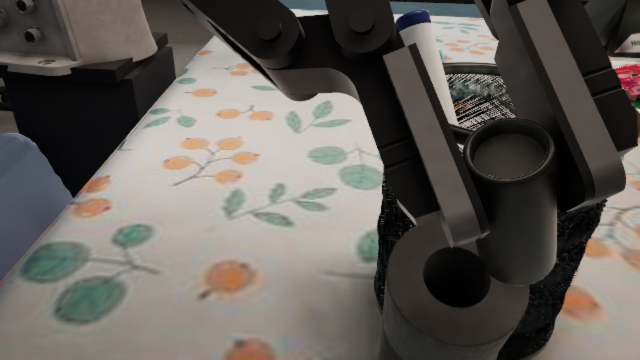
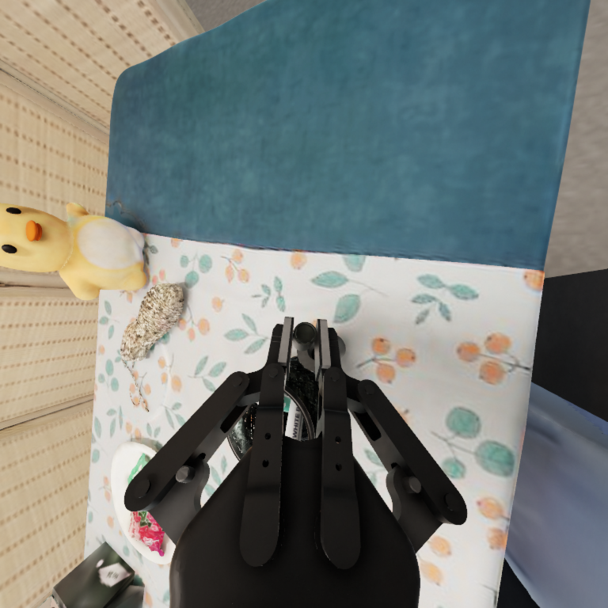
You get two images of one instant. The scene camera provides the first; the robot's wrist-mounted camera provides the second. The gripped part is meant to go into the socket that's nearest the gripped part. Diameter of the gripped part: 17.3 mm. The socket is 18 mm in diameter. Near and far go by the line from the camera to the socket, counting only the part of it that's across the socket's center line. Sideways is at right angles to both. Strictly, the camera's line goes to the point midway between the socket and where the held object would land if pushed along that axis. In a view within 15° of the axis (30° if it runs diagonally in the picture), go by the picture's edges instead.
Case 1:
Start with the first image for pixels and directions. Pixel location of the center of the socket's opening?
[456, 276]
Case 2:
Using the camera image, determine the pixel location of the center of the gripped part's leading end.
[516, 252]
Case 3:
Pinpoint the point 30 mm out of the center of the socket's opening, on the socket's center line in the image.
[476, 217]
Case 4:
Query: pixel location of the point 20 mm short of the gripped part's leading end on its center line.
[512, 207]
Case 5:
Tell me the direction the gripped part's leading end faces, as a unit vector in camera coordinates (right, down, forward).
[0.34, 0.59, 0.73]
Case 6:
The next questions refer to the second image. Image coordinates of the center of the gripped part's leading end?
[302, 340]
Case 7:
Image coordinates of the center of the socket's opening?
[316, 350]
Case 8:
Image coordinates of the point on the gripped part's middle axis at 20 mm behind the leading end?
[303, 337]
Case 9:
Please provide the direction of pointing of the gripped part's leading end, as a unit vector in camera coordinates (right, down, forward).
[-0.06, 0.31, 0.95]
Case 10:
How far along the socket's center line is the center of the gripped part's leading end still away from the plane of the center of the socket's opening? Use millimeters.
17.6 mm
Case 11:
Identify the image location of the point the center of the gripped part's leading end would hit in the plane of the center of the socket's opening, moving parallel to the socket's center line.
[306, 345]
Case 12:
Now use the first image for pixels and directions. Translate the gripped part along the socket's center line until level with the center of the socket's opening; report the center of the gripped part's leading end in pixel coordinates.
[499, 283]
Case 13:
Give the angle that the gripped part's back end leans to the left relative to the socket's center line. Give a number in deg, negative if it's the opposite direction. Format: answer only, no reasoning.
+14
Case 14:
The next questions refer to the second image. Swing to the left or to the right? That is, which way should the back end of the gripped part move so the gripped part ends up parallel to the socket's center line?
Left
